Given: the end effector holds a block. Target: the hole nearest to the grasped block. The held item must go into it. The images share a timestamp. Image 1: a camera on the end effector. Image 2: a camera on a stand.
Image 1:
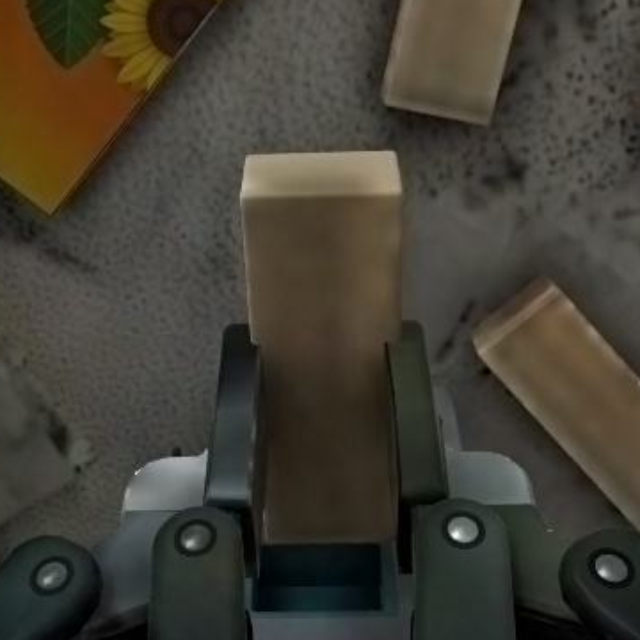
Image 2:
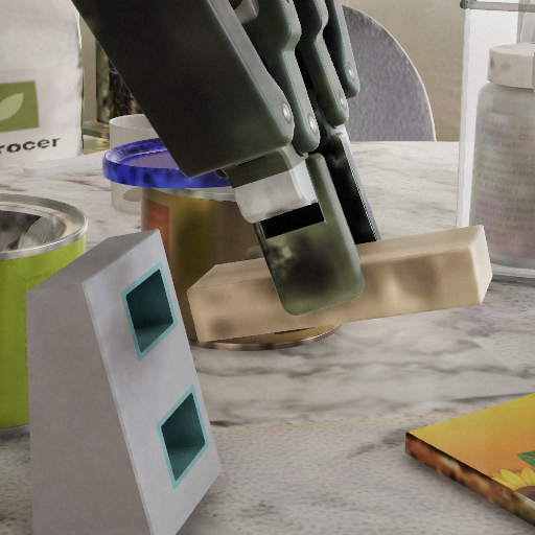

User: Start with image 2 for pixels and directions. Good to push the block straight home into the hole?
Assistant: No. Shift the block 3.0 mm farther from the camera. Then slide it straight in.
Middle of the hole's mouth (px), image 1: (317, 576)
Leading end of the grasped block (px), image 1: (330, 515)
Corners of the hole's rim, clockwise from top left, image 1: (254, 545), (380, 543), (385, 610), (250, 612)
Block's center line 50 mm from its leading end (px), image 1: (324, 303)
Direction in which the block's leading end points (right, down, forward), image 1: [0.04, 0.88, 0.47]
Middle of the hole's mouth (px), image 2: (150, 309)
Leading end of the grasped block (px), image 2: (206, 302)
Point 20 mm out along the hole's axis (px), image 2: (217, 298)
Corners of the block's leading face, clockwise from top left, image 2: (185, 290), (214, 264), (226, 314), (197, 343)
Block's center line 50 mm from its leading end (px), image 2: (385, 277)
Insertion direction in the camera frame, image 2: [-0.94, 0.16, 0.32]
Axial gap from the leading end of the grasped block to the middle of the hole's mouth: 17.8 mm
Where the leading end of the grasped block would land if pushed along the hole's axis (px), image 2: (146, 312)
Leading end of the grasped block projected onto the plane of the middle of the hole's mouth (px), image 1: (332, 576)
